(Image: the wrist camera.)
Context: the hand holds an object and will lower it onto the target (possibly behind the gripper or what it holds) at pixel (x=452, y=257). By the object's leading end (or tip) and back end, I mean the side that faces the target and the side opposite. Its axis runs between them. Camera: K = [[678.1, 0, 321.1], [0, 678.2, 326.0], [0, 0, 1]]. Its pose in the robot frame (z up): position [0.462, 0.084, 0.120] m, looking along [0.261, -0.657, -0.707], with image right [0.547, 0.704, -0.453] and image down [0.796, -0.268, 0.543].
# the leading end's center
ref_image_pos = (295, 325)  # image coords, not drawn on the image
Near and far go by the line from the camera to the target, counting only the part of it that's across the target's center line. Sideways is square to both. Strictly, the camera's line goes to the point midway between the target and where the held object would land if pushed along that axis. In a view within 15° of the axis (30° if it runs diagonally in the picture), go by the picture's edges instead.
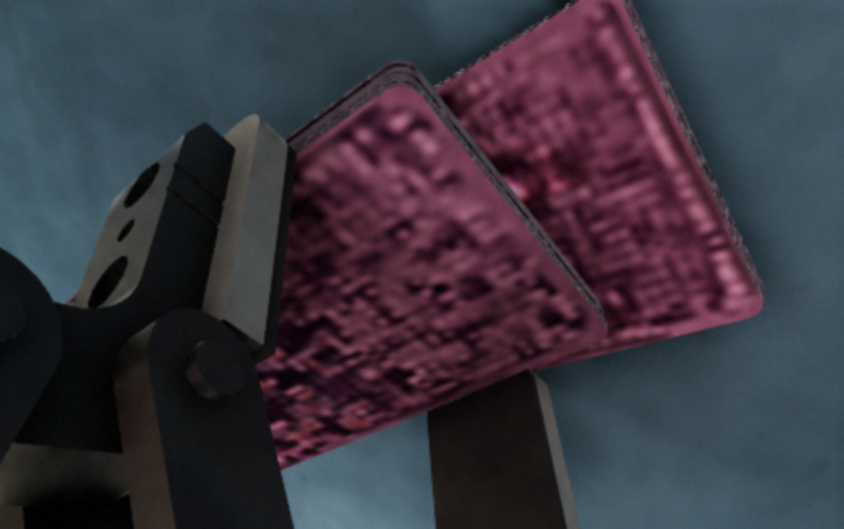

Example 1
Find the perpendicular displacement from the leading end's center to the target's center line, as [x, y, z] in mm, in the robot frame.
[9.1, 17.7, 0.0]
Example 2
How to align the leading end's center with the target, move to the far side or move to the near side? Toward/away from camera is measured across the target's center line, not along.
Near side
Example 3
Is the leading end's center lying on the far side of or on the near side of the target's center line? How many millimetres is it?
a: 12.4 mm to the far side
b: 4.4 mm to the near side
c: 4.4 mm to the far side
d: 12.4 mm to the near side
a
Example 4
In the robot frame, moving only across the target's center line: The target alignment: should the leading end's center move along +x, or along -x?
+x
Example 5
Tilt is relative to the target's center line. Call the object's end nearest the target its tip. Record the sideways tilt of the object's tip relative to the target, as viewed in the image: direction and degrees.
Left, 27°
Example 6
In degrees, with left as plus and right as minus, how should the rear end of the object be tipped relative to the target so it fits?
+27°
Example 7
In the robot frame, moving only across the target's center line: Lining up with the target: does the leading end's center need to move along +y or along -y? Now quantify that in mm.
17.7 mm +y
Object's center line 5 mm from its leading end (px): (293, 346)
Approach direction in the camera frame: [0.45, -0.54, 0.71]
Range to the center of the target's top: 13.7 cm
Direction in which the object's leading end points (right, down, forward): [0.04, -0.75, 0.65]
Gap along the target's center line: 29.3 mm
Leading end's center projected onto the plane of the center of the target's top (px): (361, 250)
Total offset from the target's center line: 19.9 mm
